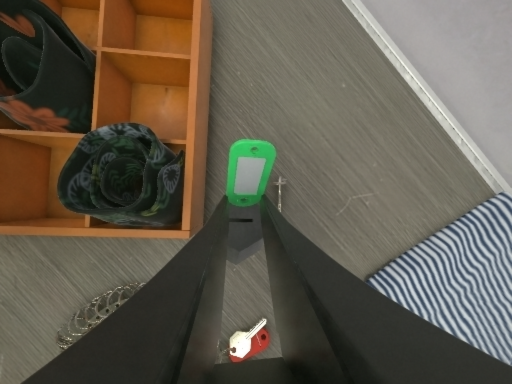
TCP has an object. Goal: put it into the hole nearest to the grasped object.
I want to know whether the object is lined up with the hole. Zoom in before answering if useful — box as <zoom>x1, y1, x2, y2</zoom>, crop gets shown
<zoom>150, 130, 300, 280</zoom>
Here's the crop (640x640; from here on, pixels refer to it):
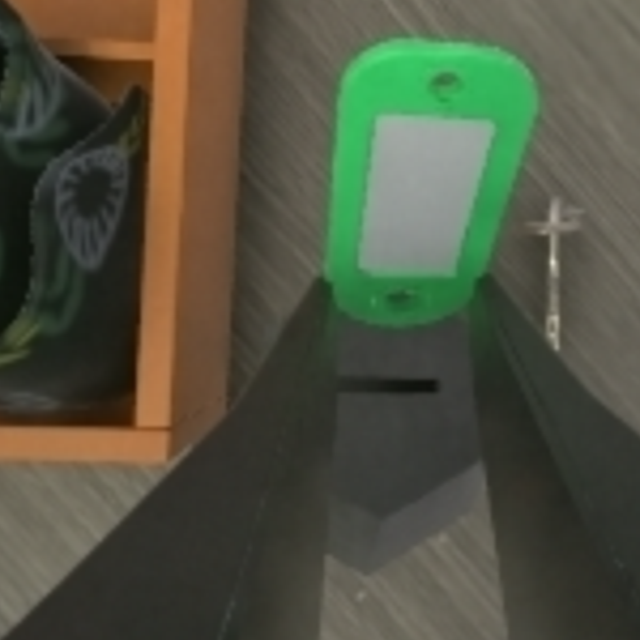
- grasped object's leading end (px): (395, 320)
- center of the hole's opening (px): (379, 385)
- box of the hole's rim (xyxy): [317, 376, 440, 394]
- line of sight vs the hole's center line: 29°
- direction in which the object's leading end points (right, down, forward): [-0.17, 0.63, 0.76]
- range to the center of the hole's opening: 13.9 cm
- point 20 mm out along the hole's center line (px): (390, 326)
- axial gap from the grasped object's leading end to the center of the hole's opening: 26.4 mm
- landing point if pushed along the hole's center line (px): (380, 400)
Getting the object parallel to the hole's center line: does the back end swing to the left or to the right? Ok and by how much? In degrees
1° left
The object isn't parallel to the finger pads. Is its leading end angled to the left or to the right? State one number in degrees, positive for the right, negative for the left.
-7
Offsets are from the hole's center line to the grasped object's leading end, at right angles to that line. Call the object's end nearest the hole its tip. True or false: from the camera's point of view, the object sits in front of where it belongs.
True
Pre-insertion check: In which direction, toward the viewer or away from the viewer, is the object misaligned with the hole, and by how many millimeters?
Toward the viewer, 3.0 mm
